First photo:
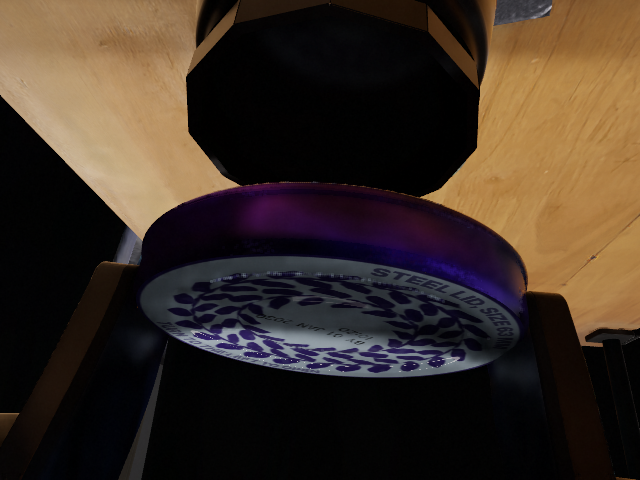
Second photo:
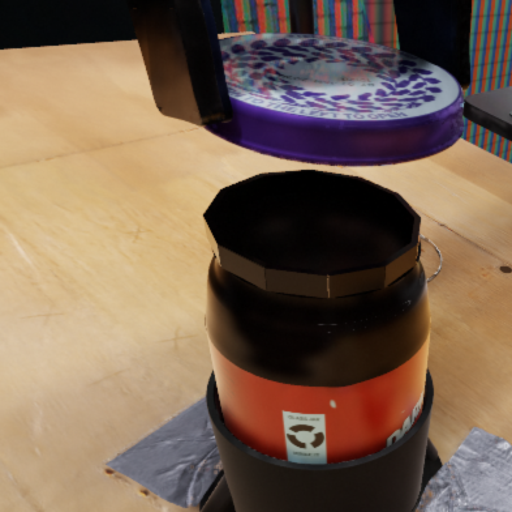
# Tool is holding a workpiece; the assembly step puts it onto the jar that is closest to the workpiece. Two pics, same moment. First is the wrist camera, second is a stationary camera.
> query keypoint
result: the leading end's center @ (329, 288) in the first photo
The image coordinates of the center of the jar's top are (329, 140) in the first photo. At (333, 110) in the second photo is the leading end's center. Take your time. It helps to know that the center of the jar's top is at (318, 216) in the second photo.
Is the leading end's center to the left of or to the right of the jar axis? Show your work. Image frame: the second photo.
Leading end at (333, 110), jar at (318, 216)
Gap along the axis ≈ 31.2 mm
Pushed straight on, it lands at (335, 221)
Its miss has a component of 16.4 px right
Scale that way ≈ 3.59 px/mm
Offset = 16.4 / 3.59 = 4.6 mm
=> Right
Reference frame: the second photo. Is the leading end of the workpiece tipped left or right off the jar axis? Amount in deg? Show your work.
Leading end at (333, 110)
10 mm back along its center line: (332, 68)
If it were straight, that would be at (332, 68)
The difference has a component of 0.7 px left
At about 4.29 px/mm, that's 0.7 / 4.29 = 0.2 mm
Its tail end leans asin(0.2 / 10) = 1° that way, so its leading end points right
=> Right, 1°
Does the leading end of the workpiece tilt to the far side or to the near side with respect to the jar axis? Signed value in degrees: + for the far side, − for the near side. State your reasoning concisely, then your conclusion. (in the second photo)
Leading end at (333, 110)
10 mm back along its center line: (332, 68)
If it were straight, that would be at (332, 68)
The difference has a component of 0.2 px to the far side
At about 1.35 px/mm, that's 0.2 / 1.35 = 0.1 mm
Its tail end leans asin(0.1 / 10) = 1° that way, so its leading end points to the near side
=> -1
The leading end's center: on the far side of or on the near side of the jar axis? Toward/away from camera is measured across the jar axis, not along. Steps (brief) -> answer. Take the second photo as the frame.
The second photo: leading end at (333, 110), jar at (318, 216)
The first photo: leading end at (329, 288), jar at (329, 140)
Let g be the gap along the axis, d the offset away from the second photo's camera, and s the offset to the right in the second photo
s ≈ 4.6 mm
In the second photo it looks 26.1 mm out along the axis: 0.87 g + 0.48 d - 0.01 s = 26.1
In the first photo it looks 26.6 mm out along the axis: 0.76 g - 0.56 d + 0.33 s = 26.6
Solving: g = 31.3 mm, d = -2.3 mm
=> Near side
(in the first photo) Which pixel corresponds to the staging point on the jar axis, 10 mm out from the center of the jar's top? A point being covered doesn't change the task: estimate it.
(325, 179)
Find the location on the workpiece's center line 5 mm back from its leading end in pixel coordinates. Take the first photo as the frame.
(327, 314)
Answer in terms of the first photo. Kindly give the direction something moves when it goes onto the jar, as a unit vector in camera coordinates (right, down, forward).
[0.09, -0.88, 0.46]
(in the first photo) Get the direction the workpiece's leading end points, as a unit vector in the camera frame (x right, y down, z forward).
[0.09, -0.87, 0.48]
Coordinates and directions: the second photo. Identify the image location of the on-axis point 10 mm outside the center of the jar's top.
(317, 183)
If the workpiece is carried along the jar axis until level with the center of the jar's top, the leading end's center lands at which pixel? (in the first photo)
(340, 155)
